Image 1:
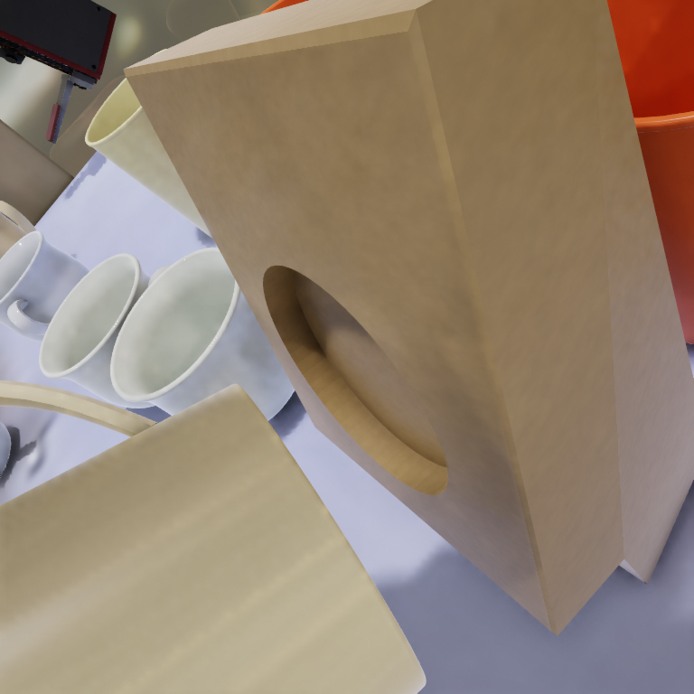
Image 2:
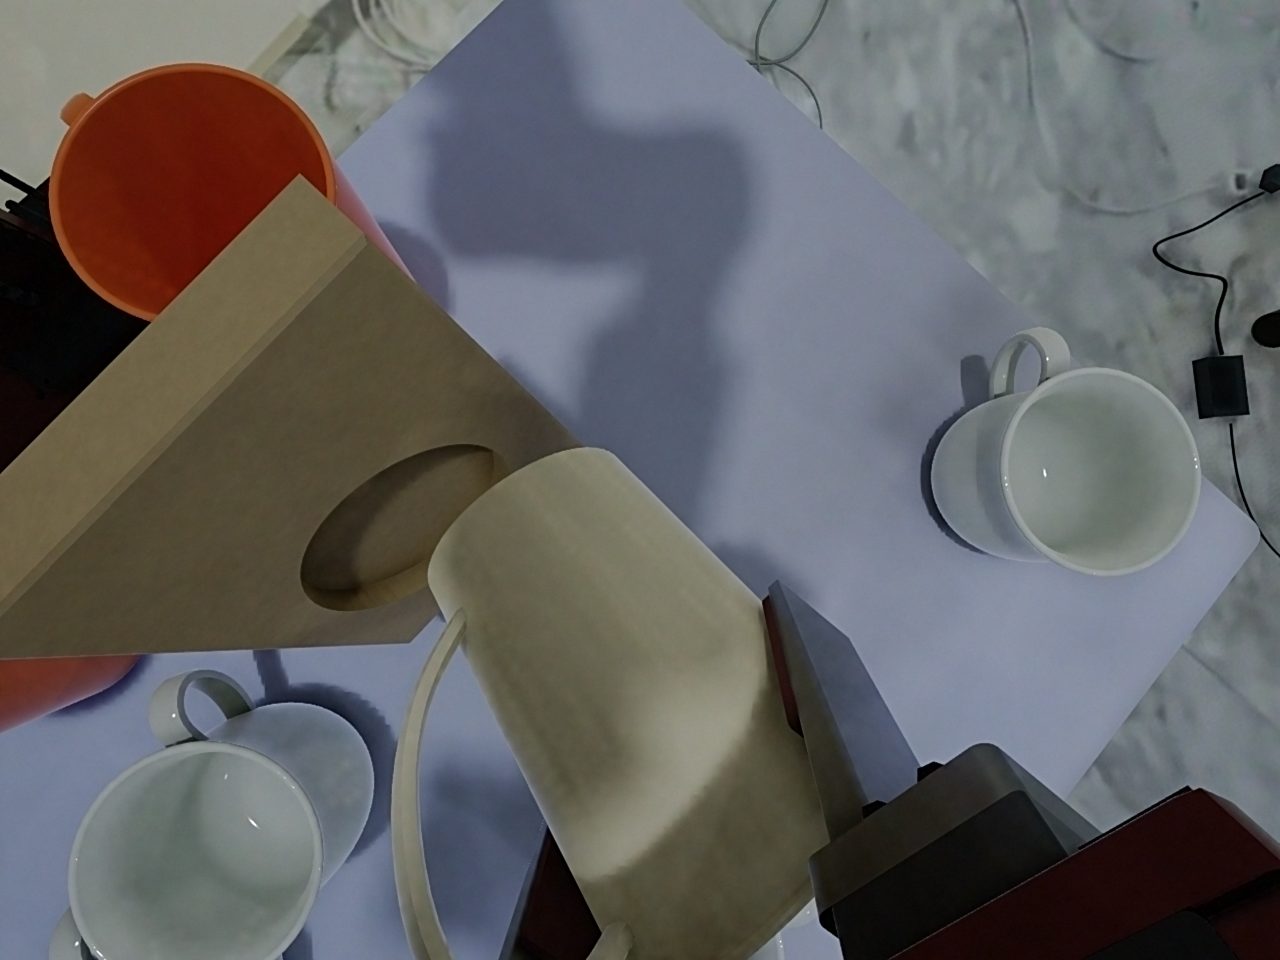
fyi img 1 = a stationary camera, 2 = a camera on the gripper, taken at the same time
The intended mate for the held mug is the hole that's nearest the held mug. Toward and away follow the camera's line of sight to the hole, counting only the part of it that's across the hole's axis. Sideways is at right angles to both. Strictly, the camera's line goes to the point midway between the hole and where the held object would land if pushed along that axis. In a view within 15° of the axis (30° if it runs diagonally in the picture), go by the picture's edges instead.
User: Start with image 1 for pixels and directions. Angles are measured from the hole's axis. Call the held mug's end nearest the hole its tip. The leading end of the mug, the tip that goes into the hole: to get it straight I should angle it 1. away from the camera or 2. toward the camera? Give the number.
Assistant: 1

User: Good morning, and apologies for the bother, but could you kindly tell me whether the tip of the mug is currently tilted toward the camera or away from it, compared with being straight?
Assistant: Toward

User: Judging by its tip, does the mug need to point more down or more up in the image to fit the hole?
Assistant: up

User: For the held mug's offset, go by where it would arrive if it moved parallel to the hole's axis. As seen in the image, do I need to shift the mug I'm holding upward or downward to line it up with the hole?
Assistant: upward

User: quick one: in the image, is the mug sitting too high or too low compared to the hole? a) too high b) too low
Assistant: b

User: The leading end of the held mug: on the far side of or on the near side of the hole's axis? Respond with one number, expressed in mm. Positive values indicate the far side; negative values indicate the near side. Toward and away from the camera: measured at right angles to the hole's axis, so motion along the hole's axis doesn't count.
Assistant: -17.5

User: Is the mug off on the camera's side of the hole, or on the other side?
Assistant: the camera's side

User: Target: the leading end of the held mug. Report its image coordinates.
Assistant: (322, 522)

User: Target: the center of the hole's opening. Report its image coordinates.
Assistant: (346, 384)

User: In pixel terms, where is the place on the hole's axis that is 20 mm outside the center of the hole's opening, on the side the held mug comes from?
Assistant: (284, 432)

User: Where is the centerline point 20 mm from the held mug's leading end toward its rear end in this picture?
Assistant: (237, 583)

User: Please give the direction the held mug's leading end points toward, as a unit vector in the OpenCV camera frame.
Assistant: [0.82, -0.51, 0.26]

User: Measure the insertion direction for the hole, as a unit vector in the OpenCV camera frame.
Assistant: [0.76, -0.57, 0.31]

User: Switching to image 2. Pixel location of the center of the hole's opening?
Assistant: (419, 530)

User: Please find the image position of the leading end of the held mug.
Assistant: (533, 527)

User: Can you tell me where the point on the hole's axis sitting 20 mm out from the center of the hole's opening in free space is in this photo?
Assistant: (454, 573)

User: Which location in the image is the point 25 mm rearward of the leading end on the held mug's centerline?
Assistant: (578, 589)

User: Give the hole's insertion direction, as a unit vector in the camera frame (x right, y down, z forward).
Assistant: [-0.69, -0.63, 0.35]

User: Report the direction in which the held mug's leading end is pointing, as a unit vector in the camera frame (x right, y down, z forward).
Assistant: [-0.61, -0.69, 0.38]

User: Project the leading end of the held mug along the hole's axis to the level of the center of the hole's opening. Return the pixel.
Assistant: (481, 471)

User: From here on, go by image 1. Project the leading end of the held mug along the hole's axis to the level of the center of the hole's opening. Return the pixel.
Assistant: (418, 439)

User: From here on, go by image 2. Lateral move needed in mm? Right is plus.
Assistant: -26.8 mm

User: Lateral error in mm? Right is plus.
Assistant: 26.8 mm
